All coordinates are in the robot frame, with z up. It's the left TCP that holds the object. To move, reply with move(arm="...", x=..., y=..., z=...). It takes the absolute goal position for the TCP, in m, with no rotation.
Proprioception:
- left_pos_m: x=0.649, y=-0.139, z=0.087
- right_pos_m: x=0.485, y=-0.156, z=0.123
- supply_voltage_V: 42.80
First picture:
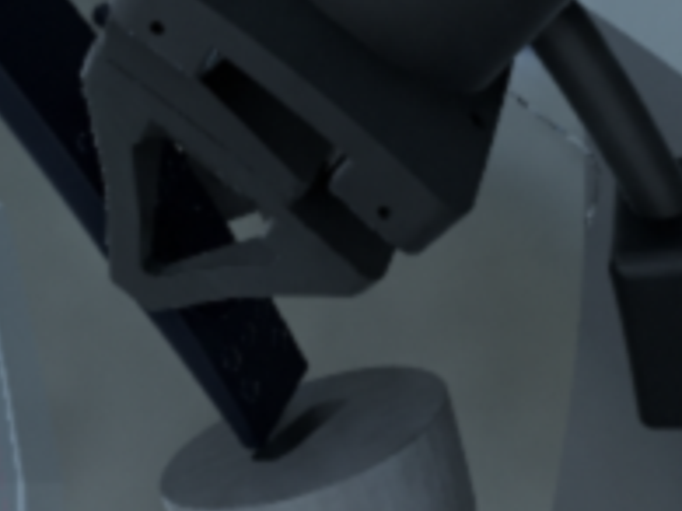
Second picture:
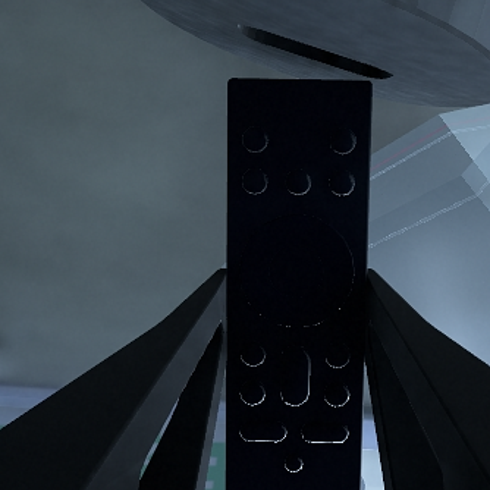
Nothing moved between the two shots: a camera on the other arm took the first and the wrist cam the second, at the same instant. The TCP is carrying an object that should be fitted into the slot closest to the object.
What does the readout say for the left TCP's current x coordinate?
0.649
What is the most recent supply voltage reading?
42.80 V
